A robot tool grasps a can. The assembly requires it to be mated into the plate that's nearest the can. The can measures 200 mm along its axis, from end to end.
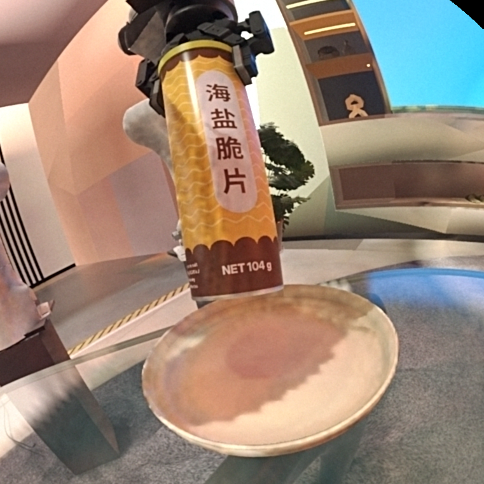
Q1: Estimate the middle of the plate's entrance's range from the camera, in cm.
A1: 20.8 cm
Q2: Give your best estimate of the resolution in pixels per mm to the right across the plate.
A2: 1.3
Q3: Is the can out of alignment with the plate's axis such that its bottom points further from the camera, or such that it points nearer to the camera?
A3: Nearer
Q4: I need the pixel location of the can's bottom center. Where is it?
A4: x=237, y=292
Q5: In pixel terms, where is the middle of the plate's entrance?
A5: x=265, y=337
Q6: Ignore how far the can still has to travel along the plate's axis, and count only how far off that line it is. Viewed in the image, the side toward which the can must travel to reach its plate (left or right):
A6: Right
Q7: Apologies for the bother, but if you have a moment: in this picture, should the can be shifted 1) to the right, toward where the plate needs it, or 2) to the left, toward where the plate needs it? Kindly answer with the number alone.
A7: 1
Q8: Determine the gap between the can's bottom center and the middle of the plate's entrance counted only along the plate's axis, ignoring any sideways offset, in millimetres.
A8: 36.8 mm
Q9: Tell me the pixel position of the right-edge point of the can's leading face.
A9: x=284, y=287
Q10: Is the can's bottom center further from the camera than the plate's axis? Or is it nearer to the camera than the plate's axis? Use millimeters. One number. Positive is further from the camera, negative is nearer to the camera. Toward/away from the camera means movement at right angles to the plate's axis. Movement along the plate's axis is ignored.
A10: 8.2
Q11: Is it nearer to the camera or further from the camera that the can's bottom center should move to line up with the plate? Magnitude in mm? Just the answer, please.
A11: Nearer, 8.2 mm
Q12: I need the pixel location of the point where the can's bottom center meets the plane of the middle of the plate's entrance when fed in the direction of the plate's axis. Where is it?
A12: x=247, y=335
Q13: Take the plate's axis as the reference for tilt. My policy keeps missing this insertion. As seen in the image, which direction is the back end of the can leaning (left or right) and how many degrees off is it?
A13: Right, 5 degrees
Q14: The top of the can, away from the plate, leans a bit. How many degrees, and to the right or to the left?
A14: 5° to the right
